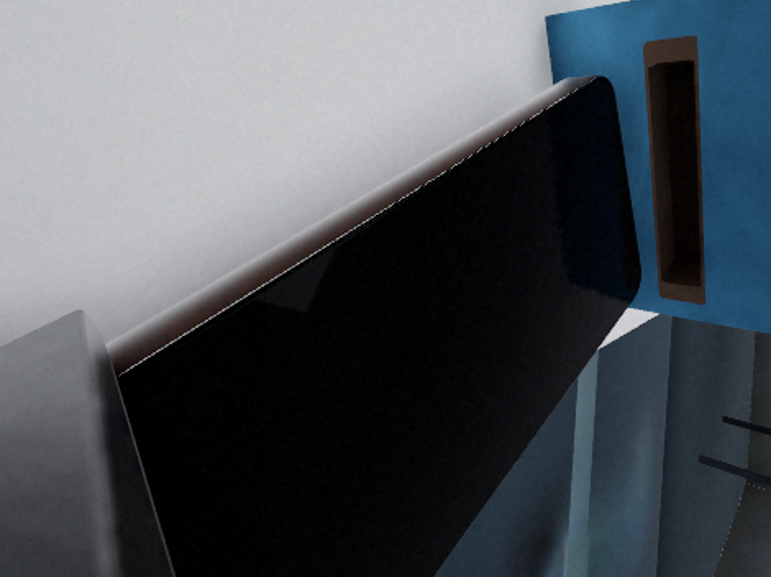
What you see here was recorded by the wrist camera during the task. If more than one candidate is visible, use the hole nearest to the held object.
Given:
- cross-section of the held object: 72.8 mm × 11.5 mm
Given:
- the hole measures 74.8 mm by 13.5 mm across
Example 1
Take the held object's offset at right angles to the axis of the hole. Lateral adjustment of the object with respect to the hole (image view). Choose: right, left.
Right
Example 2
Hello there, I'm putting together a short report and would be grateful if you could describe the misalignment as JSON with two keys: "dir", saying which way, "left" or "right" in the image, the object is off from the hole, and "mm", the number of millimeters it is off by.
{"dir": "left", "mm": 15}
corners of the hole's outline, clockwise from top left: [647, 64], [693, 59], [701, 287], [661, 281]
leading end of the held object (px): [613, 186]
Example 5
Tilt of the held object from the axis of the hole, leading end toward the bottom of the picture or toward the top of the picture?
up
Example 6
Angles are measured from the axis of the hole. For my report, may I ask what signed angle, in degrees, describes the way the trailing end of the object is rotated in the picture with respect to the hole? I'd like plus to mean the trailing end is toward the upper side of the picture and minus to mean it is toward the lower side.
-9°
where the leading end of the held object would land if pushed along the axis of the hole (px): [632, 170]
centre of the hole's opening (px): [676, 182]
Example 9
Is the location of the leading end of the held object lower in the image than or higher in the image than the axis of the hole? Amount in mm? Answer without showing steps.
higher, 1 mm
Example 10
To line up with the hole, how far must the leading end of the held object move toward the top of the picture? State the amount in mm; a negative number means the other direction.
-1
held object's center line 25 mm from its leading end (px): [570, 228]
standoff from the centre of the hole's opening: 17 mm
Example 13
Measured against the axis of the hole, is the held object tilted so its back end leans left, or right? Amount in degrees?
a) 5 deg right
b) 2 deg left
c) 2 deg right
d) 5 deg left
d
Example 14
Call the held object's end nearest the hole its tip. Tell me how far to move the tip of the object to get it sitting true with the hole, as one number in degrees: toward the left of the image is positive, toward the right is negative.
5°
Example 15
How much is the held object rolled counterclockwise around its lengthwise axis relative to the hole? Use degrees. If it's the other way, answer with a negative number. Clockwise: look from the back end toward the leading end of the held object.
0
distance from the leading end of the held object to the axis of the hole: 15 mm
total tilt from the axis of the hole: 10 deg
